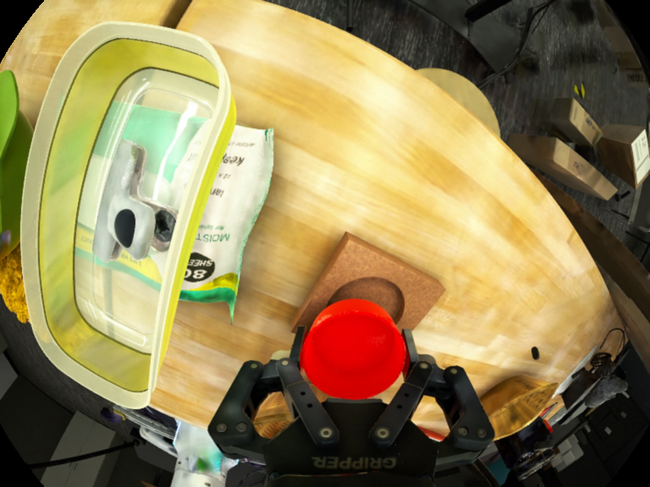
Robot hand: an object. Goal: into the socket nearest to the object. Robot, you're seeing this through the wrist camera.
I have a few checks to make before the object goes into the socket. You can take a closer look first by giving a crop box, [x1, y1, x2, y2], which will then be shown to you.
[270, 210, 450, 390]
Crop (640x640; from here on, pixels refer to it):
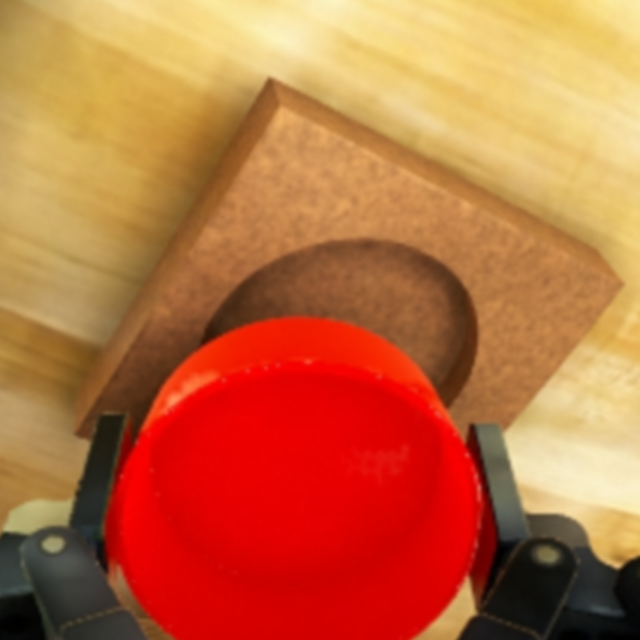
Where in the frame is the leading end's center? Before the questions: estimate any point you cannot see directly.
[295, 459]
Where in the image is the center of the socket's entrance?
[340, 363]
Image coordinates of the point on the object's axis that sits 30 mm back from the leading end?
[298, 522]
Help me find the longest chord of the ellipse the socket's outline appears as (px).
288 px
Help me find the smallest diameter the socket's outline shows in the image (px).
220 px
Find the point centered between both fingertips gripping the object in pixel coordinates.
[299, 438]
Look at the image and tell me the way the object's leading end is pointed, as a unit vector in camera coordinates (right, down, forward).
[0.09, -0.07, 0.99]
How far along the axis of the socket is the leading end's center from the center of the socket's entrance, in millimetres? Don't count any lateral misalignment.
29.7 mm
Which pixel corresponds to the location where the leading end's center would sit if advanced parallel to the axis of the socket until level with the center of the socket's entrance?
[279, 380]
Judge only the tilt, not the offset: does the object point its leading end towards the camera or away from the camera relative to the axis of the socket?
Away
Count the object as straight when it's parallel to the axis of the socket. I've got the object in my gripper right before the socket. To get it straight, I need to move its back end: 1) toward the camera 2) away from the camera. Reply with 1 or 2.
2
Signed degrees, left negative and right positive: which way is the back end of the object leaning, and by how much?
-3°
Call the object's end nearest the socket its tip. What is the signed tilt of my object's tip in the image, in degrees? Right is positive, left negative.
3°
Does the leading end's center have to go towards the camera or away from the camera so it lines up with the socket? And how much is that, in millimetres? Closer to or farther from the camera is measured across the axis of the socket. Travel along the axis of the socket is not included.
Towards, 0.5 mm
